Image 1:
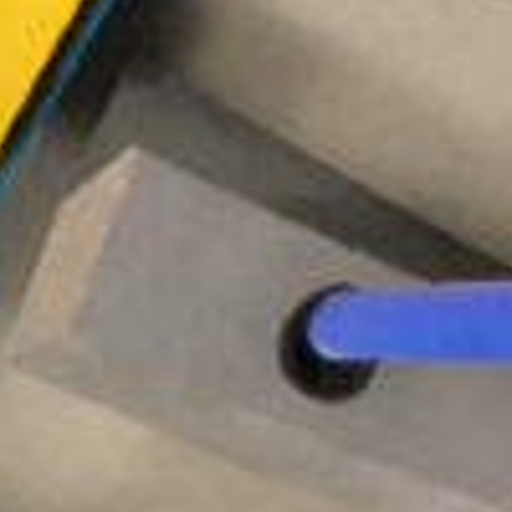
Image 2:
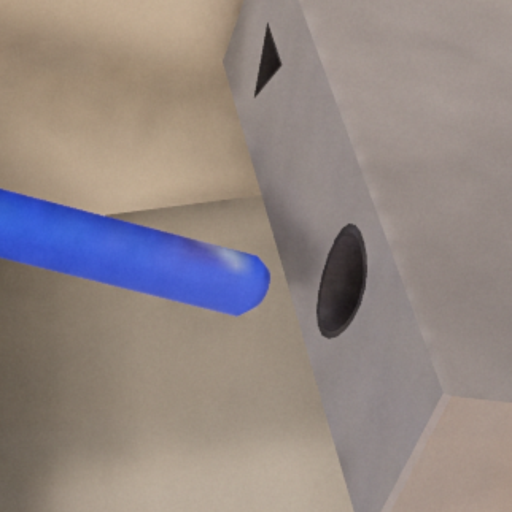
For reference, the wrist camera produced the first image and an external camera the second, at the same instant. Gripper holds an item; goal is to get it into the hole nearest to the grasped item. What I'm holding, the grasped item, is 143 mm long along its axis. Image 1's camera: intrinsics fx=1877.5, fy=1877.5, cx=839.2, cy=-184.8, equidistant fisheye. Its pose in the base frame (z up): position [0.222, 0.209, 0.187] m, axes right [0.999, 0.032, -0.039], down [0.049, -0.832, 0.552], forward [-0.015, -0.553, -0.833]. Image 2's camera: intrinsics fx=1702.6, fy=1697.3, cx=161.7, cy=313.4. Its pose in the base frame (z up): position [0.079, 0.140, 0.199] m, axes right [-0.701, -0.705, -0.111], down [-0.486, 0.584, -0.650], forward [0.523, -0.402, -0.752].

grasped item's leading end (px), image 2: (263, 291)
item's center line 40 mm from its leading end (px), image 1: (499, 321)
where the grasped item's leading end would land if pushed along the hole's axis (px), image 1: (297, 336)
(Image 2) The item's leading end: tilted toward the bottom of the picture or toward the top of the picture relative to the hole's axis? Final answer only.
down
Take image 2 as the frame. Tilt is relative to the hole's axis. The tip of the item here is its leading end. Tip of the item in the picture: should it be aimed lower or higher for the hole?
higher
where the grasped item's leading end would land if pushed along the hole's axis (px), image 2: (351, 302)
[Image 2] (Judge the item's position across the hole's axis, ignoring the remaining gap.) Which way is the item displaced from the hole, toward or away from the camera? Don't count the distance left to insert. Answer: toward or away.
toward
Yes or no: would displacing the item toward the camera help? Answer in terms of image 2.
No
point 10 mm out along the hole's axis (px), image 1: (365, 330)
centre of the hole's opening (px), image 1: (332, 340)
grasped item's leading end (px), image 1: (330, 325)
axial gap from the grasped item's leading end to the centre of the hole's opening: 0.0103 m
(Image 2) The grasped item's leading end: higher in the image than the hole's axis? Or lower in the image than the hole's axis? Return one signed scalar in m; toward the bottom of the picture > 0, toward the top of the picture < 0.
0.0016
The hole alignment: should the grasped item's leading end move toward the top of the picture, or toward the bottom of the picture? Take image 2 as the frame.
up
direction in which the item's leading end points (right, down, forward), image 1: [-0.61, 0.24, 0.76]
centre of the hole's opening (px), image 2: (340, 285)
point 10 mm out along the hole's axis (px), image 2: (256, 275)
